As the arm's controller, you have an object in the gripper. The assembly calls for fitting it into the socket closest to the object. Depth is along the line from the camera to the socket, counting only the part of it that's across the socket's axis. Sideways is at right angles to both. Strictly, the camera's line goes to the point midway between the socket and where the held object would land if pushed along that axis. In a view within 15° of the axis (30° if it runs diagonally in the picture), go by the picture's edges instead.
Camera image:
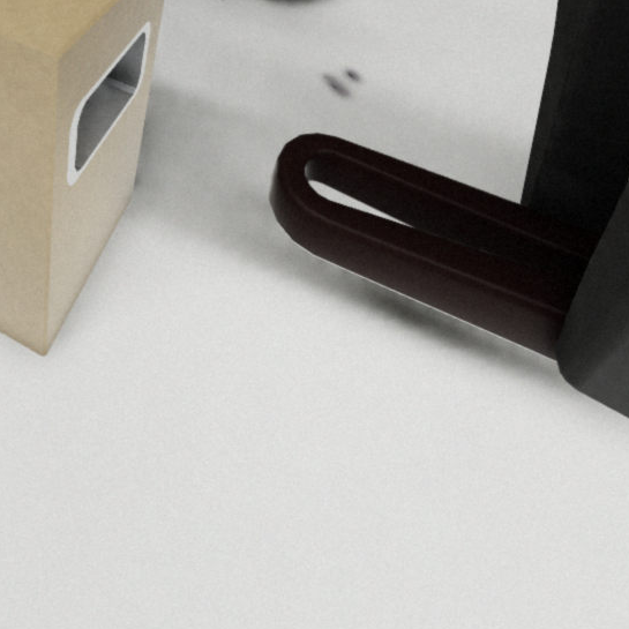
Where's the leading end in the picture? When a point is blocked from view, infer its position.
[272, 170]
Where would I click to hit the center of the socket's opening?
[113, 96]
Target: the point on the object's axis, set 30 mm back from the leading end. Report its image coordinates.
[480, 254]
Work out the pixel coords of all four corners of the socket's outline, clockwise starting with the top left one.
[147, 26], [138, 87], [73, 179], [78, 110]
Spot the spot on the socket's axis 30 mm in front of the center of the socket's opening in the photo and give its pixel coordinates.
[290, 169]
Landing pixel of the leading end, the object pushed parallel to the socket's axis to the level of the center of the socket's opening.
[113, 103]
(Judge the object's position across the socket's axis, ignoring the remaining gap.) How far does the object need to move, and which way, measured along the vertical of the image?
1 mm toward the top
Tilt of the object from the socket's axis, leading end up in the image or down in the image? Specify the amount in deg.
down, 1°
